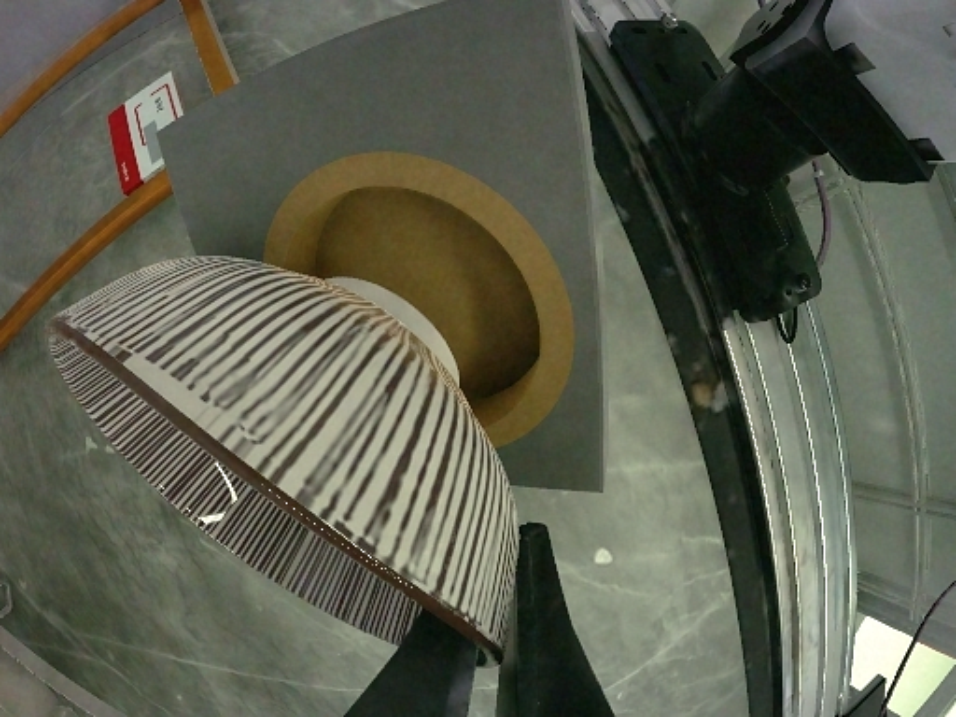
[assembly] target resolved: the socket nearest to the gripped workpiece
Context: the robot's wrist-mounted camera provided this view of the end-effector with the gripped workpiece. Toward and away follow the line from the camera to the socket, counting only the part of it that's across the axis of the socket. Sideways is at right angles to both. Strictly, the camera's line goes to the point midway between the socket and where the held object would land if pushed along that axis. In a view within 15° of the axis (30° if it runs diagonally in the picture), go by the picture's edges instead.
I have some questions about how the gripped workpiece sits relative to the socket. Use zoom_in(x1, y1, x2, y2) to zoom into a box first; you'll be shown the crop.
zoom_in(200, 60, 730, 590)
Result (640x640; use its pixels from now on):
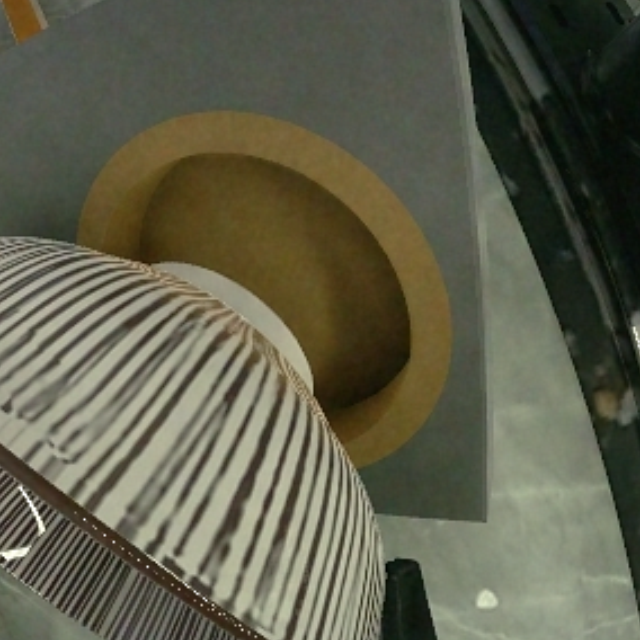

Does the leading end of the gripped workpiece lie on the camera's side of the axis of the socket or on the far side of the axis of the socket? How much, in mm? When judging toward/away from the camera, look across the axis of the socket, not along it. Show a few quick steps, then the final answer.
Leading end at (212, 354), socket at (238, 323)
Gap along the axis ≈ 4.9 mm
Pushed straight in, it lands at (222, 342)
Its miss has a component of 25.0 px away from the camera
Scale that way ≈ 3.3 px/mm
Offset = 25.0 / 3.3 = 7.6 mm
Answer: Far side, 7.6 mm

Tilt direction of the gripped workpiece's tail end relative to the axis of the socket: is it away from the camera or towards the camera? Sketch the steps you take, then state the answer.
If it were straight, the gripped workpiece would be seen about 45° from end-on
It's seen about 55° from end-on
Its tail end leans 55 - 45 = 10° away from the camera, so its leading end points towards the camera
Answer: Away
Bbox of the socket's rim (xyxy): [101, 152, 410, 453]
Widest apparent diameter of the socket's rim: 340 px
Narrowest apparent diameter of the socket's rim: 265 px
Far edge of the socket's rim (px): (170, 405)
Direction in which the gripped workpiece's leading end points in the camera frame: [0.37, -0.66, 0.66]
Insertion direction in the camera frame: [0.29, -0.55, 0.78]
